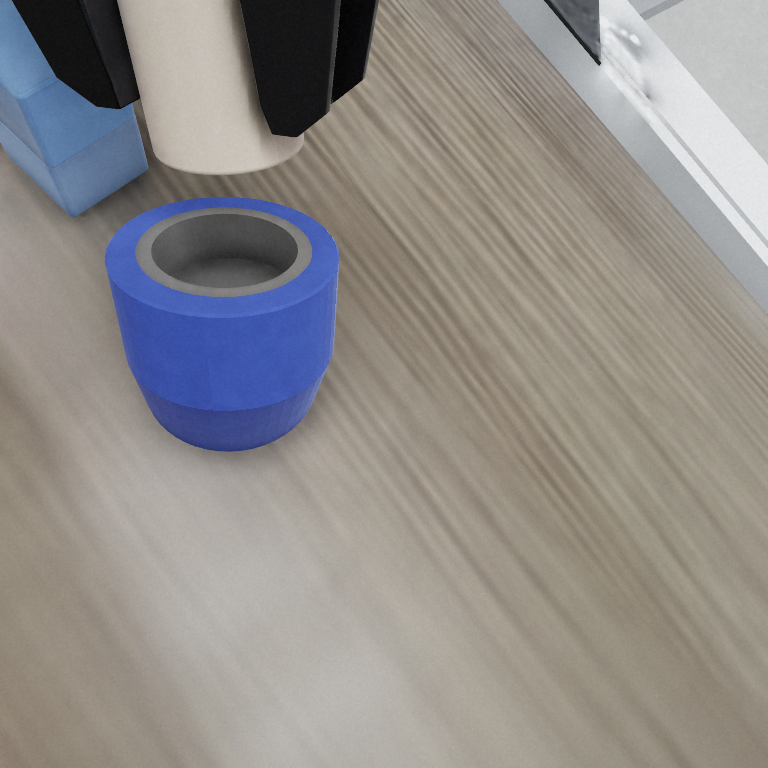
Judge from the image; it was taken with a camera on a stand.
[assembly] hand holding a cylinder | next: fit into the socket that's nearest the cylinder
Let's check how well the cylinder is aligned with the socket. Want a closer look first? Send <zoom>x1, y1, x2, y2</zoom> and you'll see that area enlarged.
<zoom>60, 0, 500, 440</zoom>
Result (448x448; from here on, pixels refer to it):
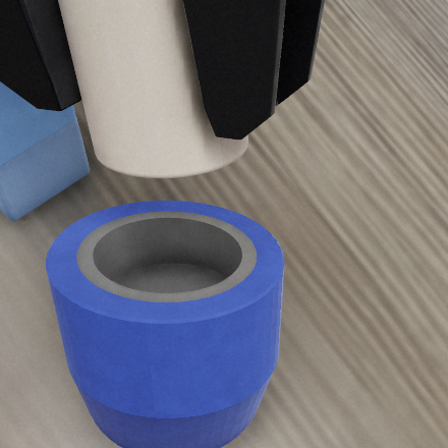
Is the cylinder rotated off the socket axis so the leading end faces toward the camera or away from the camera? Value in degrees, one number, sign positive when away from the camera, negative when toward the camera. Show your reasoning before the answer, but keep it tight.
Leading end at (173, 148)
20 mm back along its center line: (155, 32)
If it were straight, that would be at (166, 32)
The difference has a component of 0.7 px away from the camera
At about 1.6 px/mm, that's 0.7 / 1.6 = 0.4 mm
Its rear end leans asin(0.4 / 20) = 1° that way, so its leading end points toward the camera
Answer: -1
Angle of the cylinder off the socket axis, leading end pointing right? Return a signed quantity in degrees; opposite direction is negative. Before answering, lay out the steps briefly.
Leading end at (173, 148)
20 mm back along its center line: (155, 32)
If it were straight, that would be at (166, 32)
The difference has a component of 11.1 px left
At about 6.03 px/mm, that's 11.1 / 6.03 = 1.8 mm
Its rear end leans asin(1.8 / 20) = 5° that way, so its leading end points right
Answer: 5
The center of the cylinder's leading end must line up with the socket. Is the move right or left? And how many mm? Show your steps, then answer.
Leading end at (173, 148), socket at (169, 252)
Gap along the axis ≈ 22.8 mm
Pushed straight in, it lands at (179, 252)
Its miss has a component of 10.7 px right
Scale that way ≈ 4.76 px/mm
Offset = 10.7 / 4.76 = 2.2 mm
Answer: left, 2.2 mm
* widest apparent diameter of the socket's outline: 149 px
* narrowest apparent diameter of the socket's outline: 75 px
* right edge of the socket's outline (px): (241, 251)
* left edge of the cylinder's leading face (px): (95, 154)
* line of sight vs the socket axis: 60°
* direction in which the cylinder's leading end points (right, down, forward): [-0.01, 0.74, 0.67]
